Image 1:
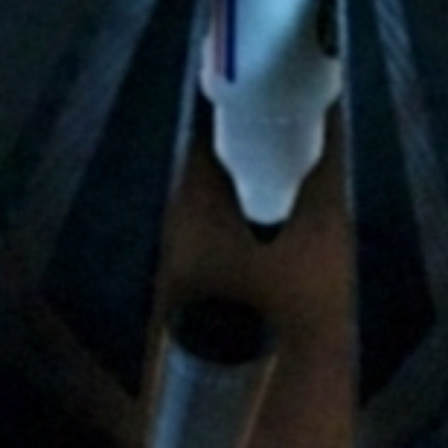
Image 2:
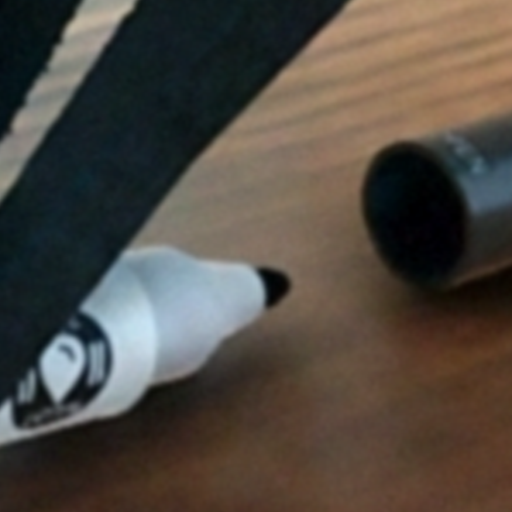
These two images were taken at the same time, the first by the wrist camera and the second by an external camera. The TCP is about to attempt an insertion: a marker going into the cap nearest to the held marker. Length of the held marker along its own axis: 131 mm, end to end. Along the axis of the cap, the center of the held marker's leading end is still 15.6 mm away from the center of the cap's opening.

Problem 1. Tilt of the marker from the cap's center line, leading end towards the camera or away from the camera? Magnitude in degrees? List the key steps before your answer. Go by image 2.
Leading end at (285, 282)
20 mm back along its center line: (148, 316)
If it were straight, that would be at (128, 334)
The difference has a component of 21.4 px towards the camera
At about 6.35 px/mm, that's 21.4 / 6.35 = 3.4 mm
Its tail end leans asin(3.4 / 20) = 10° that way, so its leading end points away from the camera
So: away, 10°
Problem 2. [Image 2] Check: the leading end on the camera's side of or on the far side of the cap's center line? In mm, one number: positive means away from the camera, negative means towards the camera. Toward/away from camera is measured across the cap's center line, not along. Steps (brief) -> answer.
Image 2: leading end at (285, 282), cap at (416, 215)
Image 1: leading end at (265, 242), cap at (223, 330)
Let g be the gap along the axis, d the offset away from image 2's camera, and s the offset downward in image 2
s ≈ 2.2 mm
In image 2 it looks 13.9 mm out along the axis: 0.74 g + 0.67 d = 13.9
In image 1 it looks 2.4 mm across the axis (right is positive): 0.93 d - 0.36 s = 2.4
Solving: g = 15.7 mm, d = 3.4 mm
So: 3.4
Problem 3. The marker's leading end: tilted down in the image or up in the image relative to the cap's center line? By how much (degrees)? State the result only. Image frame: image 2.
down, 3°
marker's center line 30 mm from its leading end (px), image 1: (271, 66)
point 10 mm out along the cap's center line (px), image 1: (235, 282)
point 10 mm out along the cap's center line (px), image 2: (342, 240)
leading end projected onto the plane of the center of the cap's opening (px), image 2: (400, 244)
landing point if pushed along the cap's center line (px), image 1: (245, 319)
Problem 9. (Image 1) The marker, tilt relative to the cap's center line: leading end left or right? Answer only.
right
